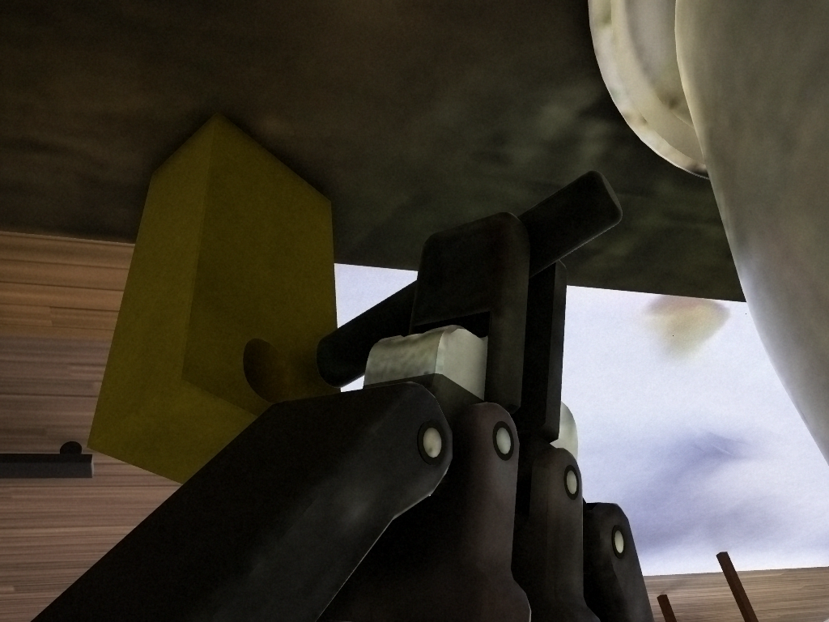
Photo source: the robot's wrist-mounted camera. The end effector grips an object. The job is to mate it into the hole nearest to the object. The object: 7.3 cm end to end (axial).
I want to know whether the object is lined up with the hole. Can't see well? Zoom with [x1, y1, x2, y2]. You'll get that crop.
[180, 210, 440, 470]
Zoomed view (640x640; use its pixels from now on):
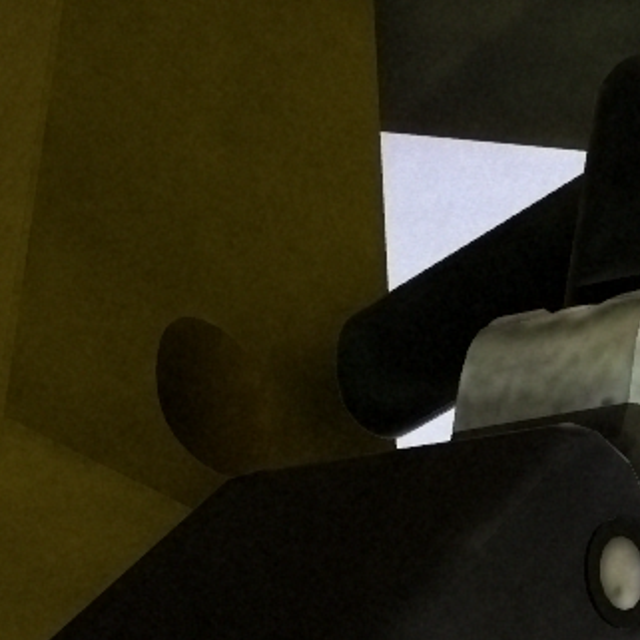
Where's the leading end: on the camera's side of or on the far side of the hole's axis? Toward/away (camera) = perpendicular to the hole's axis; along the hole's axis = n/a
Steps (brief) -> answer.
Leading end at (363, 383), hole at (215, 395)
Gap along the axis ≈ 4.7 mm
Pushed straight in, it lands at (327, 407)
Its miss has a component of 86.2 px away from the camera
Scale that way ≈ 6.54 px/mm
Offset = 86.2 / 6.54 = 13.2 mm
Answer: Far side
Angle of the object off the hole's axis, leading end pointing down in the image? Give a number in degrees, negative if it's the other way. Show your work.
Leading end at (363, 383)
20 mm back along its center line: (527, 284)
If it were straight, that would be at (526, 275)
The difference has a component of 7.2 px down in the image
At about 11.46 px/mm, that's 7.2 / 11.46 = 0.6 mm
Its rear end leans asin(0.6 / 20) = 2° that way, so its leading end points up in the image
Answer: -2
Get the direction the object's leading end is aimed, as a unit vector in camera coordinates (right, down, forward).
[-0.77, 0.47, 0.44]
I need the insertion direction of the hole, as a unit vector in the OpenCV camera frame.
[-0.76, 0.50, 0.41]
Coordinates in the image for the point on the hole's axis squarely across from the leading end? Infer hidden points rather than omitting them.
(253, 369)
